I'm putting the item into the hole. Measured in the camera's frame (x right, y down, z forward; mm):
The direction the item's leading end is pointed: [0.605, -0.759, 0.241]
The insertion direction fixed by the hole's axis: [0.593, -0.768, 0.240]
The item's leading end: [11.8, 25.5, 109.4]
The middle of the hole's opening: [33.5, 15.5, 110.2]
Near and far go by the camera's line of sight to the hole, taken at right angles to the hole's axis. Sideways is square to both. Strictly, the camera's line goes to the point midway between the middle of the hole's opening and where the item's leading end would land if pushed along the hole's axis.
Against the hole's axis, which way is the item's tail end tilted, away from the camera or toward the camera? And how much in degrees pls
0 deg

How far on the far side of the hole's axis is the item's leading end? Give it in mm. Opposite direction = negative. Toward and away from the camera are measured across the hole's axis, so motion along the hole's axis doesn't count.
1.2

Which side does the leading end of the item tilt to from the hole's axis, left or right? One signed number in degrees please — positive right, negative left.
1

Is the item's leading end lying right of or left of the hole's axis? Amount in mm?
11.8 mm left
